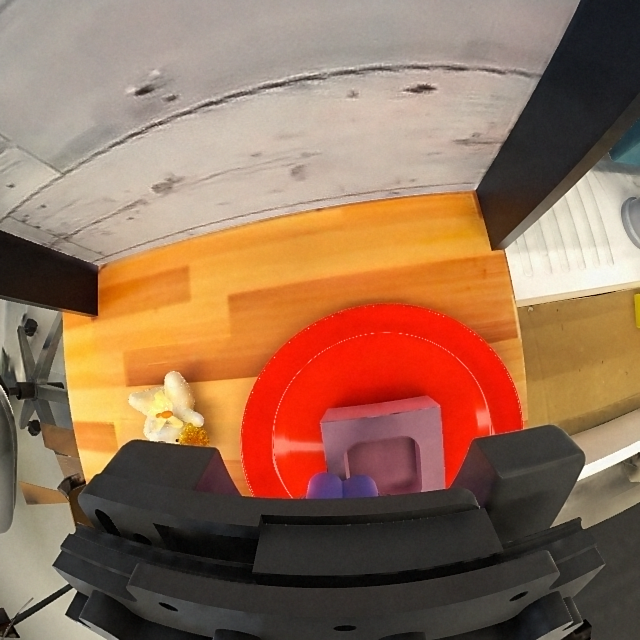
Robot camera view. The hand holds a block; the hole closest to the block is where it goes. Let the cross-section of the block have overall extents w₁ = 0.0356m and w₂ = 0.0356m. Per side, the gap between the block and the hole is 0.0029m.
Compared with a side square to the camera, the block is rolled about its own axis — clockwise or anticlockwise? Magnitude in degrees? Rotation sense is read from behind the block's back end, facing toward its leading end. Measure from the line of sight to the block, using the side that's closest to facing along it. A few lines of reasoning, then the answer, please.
Across its leading end, its midline runs from [307, 499] to [373, 504]
Square to the camera, that would run from [307, 503] to [373, 500]
So it's rolled about 8° clockwise
Final answer: Clockwise, 8°

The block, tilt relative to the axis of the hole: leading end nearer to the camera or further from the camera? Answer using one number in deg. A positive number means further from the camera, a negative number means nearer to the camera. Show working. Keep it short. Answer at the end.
Leading end at [340, 502]
10 mm back along its center line: [340, 511]
If it were straight, that would be at [339, 511]
The difference has a component of 0.4 px nearer to the camera
At about 1.63 px/mm, that's 0.4 / 1.63 = 0.2 mm
Its back end leans asin(0.2 / 10) = 1° that way, so its leading end points further from the camera
Final answer: 1

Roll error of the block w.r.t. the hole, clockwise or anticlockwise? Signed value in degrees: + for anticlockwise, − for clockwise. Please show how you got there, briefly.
Across its leading end, its midline runs from [307, 499] to [373, 504]
Matched to the hole, that would run from [307, 505] to [373, 498]
So it's rolled about 13° clockwise
Final answer: -13

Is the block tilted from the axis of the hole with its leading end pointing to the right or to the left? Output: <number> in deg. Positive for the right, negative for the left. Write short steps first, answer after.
Leading end at [340, 502]
10 mm back along its center line: [340, 511]
If it were straight, that would be at [339, 511]
The difference has a component of 1.9 px to the right
At about 1.99 px/mm, that's 1.9 / 1.99 = 1.0 mm
Its back end leans asin(1.0 / 10) = 6° that way, so its leading end points to the left
Final answer: -6

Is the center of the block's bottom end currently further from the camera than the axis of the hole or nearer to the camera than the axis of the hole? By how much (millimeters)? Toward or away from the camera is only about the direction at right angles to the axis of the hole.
Further, 13.7 mm

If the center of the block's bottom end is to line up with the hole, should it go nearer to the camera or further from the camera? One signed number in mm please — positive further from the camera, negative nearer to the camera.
-13.7

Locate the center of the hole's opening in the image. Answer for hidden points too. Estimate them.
[384, 473]

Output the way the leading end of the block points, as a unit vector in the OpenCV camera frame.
[0.05, 0.11, 0.99]

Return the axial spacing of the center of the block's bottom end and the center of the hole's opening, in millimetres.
9.6 mm

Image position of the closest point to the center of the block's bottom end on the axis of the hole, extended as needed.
[384, 480]

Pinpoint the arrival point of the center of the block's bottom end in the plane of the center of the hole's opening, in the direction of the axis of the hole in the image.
[342, 494]
